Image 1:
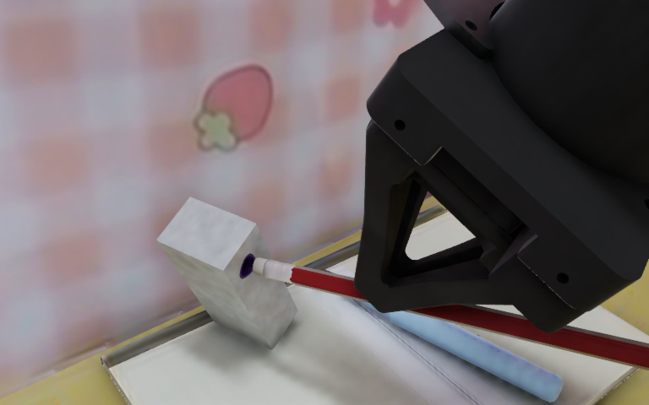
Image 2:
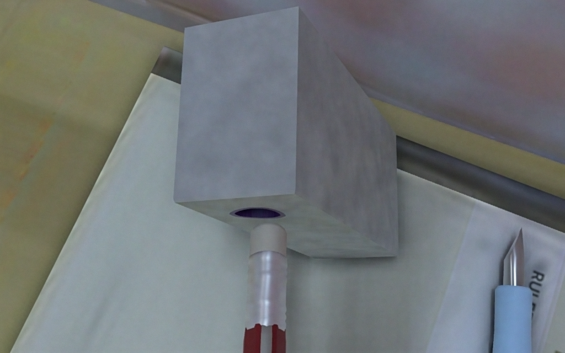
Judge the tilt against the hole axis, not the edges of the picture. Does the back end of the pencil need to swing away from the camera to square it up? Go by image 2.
Yes
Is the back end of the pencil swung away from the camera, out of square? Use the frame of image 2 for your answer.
No
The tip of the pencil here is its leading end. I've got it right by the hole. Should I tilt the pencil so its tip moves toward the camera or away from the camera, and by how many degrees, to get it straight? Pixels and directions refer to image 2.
Tip toward the camera, 12°
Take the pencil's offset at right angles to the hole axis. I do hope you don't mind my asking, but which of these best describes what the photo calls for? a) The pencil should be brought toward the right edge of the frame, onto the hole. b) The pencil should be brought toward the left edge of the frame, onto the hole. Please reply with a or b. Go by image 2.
b
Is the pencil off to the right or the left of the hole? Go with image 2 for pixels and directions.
It's off to the right.
